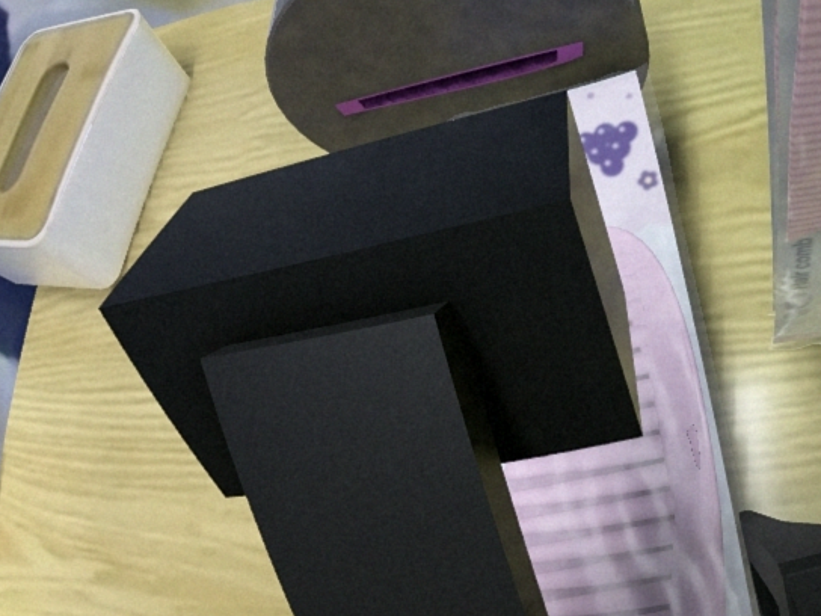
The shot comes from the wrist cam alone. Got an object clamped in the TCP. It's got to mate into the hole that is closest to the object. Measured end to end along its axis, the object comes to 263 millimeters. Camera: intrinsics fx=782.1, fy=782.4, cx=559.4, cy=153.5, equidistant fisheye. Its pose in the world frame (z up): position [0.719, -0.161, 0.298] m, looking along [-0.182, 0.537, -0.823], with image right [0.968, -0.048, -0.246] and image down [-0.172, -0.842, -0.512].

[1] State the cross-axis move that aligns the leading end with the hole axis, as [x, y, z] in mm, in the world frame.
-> [-26.7, -1.3, 1.8]
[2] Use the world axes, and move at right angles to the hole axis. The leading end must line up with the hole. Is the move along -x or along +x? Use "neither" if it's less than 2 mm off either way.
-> -x
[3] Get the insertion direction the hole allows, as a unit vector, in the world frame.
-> [-0.05, 1.00, 0.00]
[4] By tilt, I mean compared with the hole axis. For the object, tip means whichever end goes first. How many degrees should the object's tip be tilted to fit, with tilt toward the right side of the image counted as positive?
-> 3°
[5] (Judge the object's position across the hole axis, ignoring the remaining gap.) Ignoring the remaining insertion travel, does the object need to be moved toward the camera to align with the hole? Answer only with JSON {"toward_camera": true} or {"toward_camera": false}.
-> {"toward_camera": false}
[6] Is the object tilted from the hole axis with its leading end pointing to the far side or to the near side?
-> near side
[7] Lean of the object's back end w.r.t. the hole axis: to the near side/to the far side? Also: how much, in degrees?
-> far side, 3°
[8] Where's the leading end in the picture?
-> [543, 91]
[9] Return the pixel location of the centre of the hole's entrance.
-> [457, 81]
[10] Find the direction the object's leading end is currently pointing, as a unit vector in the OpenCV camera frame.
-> [-0.15, -0.85, 0.50]
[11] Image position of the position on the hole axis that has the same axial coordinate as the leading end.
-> [458, 107]
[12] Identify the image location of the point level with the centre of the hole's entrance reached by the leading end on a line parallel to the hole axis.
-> [541, 65]
